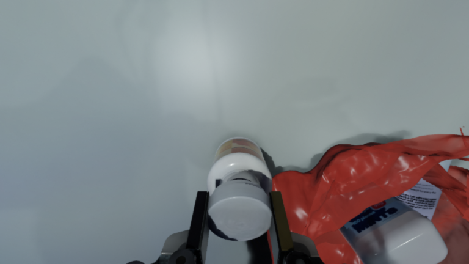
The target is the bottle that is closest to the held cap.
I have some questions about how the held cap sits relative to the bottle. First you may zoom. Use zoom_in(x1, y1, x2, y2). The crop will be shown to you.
zoom_in(180, 144, 300, 264)
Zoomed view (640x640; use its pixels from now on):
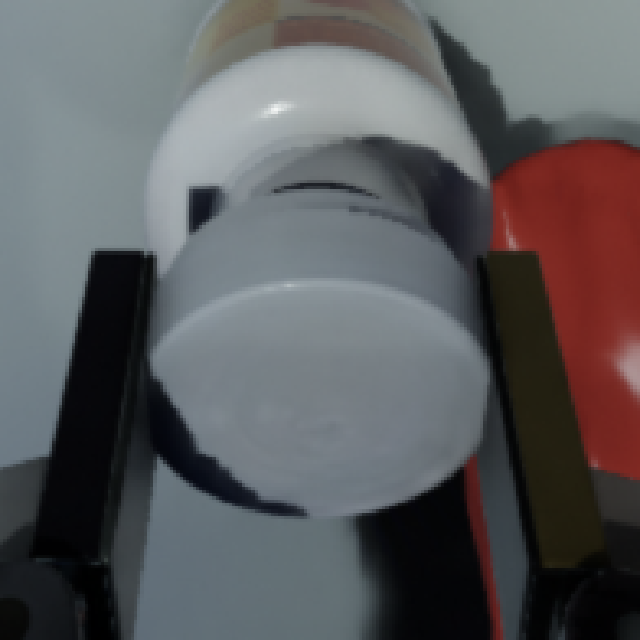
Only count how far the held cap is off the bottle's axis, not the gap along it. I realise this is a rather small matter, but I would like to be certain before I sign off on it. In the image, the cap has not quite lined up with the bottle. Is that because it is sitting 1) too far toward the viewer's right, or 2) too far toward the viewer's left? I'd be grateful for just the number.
2
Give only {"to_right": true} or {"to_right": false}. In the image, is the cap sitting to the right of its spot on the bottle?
{"to_right": false}
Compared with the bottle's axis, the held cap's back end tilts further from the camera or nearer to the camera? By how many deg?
further, 18.8°
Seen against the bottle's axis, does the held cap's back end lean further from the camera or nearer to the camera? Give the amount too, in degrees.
further, 18.8°
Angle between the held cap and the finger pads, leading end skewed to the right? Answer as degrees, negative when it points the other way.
-1.1
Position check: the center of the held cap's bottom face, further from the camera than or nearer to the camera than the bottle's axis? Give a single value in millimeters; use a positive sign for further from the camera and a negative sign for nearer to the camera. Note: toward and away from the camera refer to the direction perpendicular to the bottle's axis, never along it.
-7.6
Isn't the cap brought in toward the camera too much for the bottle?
Yes
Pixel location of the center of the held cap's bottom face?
(313, 300)
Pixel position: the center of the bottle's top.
(319, 290)
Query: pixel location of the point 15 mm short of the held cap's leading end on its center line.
(316, 406)
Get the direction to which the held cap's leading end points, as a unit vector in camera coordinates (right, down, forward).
[-0.01, -0.50, 0.87]
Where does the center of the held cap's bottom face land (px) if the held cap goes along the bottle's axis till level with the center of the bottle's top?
(312, 238)
